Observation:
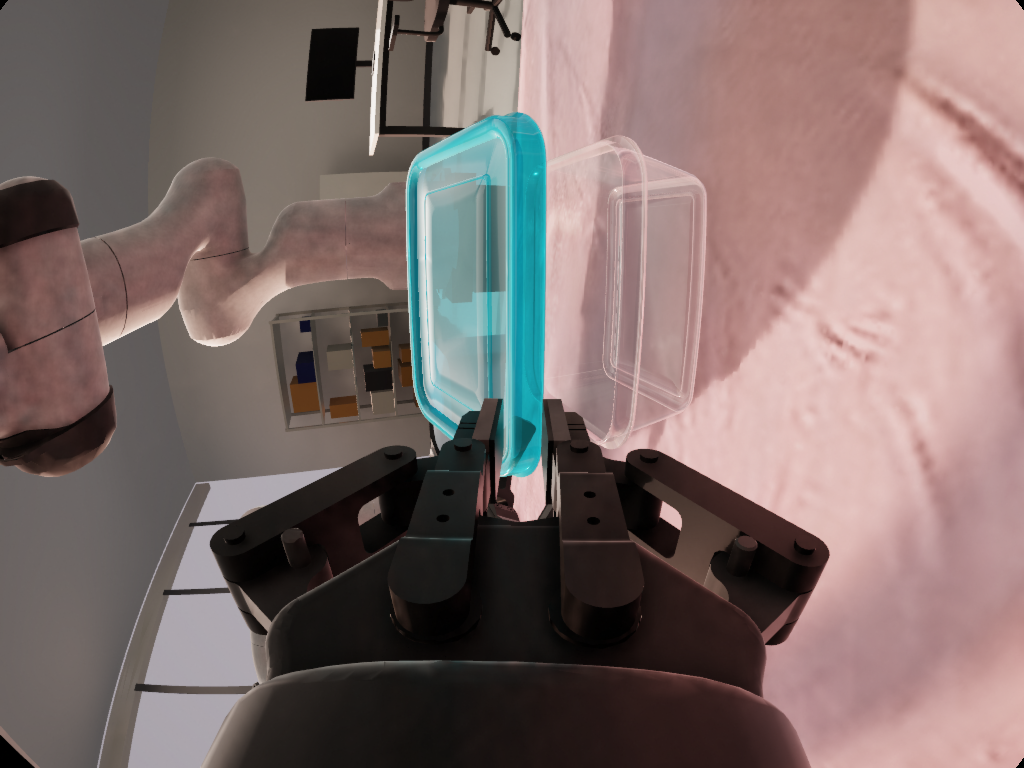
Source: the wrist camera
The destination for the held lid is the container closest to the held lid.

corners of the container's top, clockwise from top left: (524, 169), (625, 130), (610, 460), (523, 391)
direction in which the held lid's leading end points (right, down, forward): [0.84, -0.17, 0.52]
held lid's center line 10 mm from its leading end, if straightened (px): (447, 295)
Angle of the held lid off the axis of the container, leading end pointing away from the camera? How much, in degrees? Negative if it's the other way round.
+13
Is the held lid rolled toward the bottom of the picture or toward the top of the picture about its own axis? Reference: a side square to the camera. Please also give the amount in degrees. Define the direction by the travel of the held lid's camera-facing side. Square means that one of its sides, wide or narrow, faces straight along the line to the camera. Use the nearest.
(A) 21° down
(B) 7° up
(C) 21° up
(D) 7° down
D
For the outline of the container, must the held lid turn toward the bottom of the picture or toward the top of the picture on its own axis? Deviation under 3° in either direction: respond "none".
none
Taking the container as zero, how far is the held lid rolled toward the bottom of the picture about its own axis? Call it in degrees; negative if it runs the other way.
0
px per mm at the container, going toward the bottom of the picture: 2.1
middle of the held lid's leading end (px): (469, 294)
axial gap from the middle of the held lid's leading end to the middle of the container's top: 47.1 mm
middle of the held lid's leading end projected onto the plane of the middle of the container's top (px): (564, 291)
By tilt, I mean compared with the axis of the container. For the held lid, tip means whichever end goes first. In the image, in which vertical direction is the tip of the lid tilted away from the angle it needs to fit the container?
Up
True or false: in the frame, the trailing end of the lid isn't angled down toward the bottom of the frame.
False
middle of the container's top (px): (563, 289)
